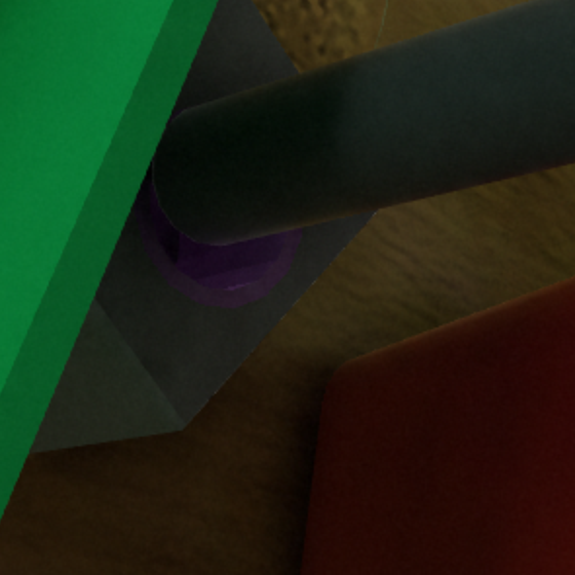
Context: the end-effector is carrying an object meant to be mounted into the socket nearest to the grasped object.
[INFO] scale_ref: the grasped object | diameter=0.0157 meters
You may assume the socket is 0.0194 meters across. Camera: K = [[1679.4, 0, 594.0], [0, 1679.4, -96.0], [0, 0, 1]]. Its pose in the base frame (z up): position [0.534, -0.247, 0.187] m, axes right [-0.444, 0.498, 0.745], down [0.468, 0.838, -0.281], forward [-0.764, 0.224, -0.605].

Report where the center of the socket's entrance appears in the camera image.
(222, 203)
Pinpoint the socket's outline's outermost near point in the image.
(152, 224)
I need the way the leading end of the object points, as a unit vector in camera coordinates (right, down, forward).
[-0.76, 0.27, 0.59]
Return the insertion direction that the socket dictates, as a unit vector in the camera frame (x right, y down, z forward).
[-0.74, 0.28, 0.61]
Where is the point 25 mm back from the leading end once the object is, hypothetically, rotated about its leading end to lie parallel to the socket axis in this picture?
(349, 133)
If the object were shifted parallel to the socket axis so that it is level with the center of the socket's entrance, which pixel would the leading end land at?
(189, 181)
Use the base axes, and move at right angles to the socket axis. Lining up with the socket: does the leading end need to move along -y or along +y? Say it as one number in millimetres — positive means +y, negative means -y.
5
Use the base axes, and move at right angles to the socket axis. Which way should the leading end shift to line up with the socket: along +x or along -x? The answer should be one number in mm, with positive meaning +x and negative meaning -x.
-2
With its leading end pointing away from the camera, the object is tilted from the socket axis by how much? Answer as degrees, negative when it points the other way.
-1
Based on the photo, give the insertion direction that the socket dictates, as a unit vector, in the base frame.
[0.00, 0.00, -1.00]
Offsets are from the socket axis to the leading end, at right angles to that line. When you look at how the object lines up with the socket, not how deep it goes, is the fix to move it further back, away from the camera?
Yes
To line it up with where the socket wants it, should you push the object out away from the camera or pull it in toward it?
Push out
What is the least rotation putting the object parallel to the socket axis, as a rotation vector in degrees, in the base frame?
[1, 1, 0]
